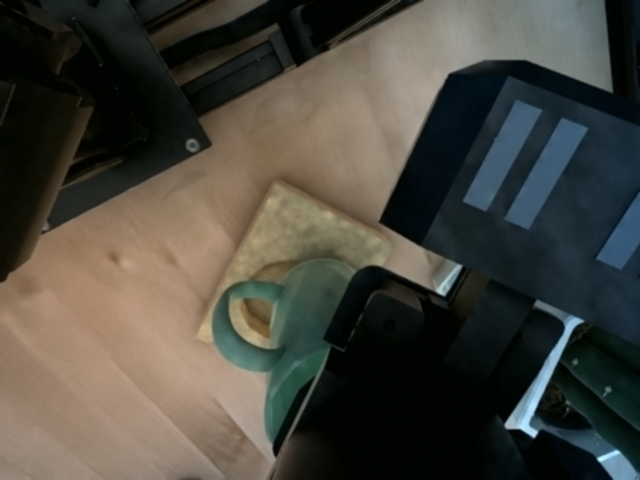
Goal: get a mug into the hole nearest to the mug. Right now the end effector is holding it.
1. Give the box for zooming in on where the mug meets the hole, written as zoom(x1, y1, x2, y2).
zoom(180, 180, 430, 430)
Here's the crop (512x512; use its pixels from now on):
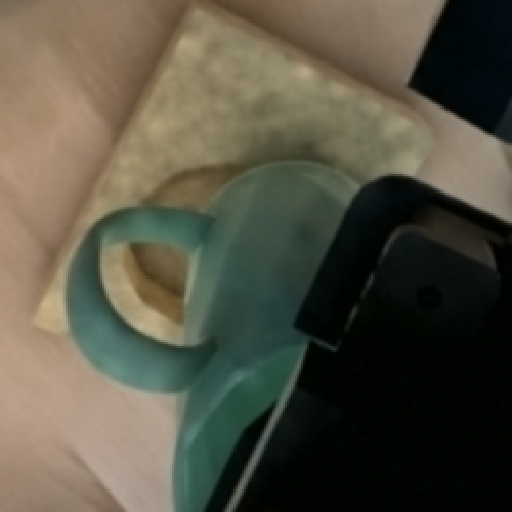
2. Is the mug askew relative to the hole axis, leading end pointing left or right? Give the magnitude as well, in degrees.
left, 1°
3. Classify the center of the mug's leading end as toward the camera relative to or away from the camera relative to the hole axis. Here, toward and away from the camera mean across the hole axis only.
toward
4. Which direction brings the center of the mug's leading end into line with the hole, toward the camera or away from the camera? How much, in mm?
away, 2.6 mm
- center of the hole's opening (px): [220, 250]
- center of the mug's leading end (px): [286, 244]
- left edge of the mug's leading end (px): [194, 264]
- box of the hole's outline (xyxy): [122, 163, 313, 329]
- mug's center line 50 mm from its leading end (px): [313, 332]
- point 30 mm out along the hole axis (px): [225, 296]
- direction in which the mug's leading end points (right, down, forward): [-0.16, -0.36, 0.92]
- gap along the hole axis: 9.7 mm
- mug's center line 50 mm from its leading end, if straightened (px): [310, 330]
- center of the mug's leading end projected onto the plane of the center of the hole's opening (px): [282, 231]
